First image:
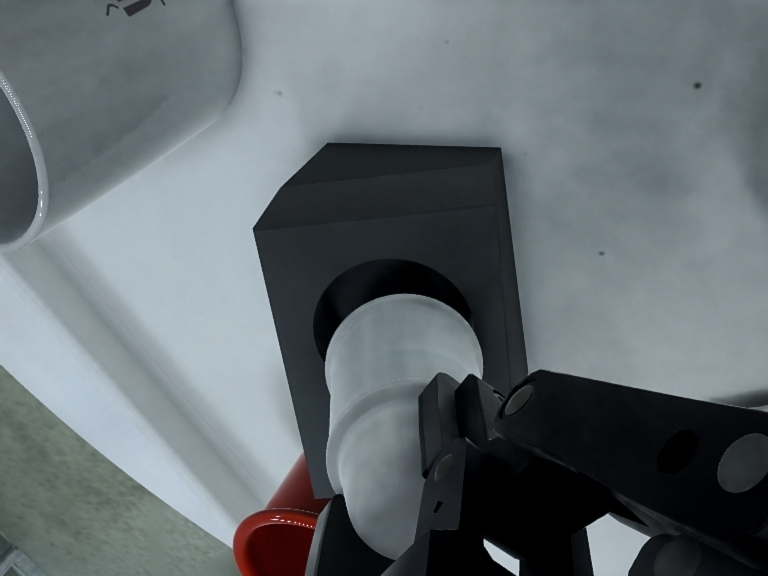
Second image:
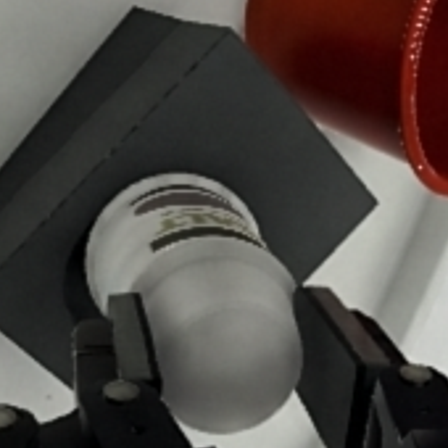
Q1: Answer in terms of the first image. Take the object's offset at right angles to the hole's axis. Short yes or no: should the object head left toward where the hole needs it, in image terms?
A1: Yes

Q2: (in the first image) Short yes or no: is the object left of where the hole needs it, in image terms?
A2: No

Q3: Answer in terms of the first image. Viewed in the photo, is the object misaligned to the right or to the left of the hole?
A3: Right

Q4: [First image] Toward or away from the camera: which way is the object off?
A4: Away from the camera

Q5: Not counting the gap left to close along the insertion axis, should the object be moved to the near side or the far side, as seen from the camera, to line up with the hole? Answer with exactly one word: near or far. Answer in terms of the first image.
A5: near

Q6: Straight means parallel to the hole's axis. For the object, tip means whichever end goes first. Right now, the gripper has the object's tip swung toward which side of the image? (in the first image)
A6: Left

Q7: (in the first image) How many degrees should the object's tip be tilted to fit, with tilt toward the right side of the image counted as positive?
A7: 5°

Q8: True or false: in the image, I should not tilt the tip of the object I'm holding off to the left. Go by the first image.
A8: True

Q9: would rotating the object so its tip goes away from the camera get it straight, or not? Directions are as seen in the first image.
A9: no

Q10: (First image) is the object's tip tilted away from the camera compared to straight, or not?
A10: yes

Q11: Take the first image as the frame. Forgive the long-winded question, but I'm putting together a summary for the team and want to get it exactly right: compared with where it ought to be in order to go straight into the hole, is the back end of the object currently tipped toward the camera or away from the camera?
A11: Toward
